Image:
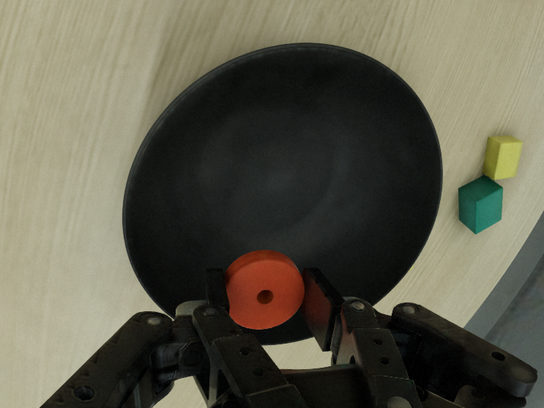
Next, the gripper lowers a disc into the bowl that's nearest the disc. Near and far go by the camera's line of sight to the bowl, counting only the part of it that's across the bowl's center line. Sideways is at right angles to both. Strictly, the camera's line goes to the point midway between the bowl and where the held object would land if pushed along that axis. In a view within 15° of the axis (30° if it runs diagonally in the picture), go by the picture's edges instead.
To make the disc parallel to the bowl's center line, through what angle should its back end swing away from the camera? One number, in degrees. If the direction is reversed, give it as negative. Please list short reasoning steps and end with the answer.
If it were straight, the disc would be seen about 42° from end-on
It's seen about 33° from end-on
Its back end leans 42 - 33 = 9° toward the camera, so its leading end points away from the camera
=> 9
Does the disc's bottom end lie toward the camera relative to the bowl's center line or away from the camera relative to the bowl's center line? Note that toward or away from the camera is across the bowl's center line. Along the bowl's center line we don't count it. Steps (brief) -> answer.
Leading end at [260, 284], bowl at [301, 225]
Gap along the axis ≈ 20.1 mm
Pushed straight in, it lands at [251, 259]
Its miss has a component of 8.5 px away from the camera
Scale that way ≈ 1.63 px/mm
Offset = 8.5 / 1.63 = 5.2 mm
=> Away
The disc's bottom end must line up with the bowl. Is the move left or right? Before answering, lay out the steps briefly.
Leading end at [260, 284], bowl at [301, 225]
Gap along the axis ≈ 20.1 mm
Pushed straight in, it lands at [251, 259]
Its miss has a component of 59.9 px left
Scale that way ≈ 2.03 px/mm
Offset = 59.9 / 2.03 = 29.5 mm
=> Right
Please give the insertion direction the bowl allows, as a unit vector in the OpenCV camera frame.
[-0.08, -0.50, 0.86]
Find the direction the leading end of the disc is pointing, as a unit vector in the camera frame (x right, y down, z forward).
[-0.02, -0.38, 0.93]
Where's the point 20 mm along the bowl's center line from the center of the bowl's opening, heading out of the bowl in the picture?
[315, 248]
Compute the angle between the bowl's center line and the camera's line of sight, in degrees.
37 degrees
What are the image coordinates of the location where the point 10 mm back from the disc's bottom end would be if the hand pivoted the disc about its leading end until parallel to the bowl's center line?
[265, 299]
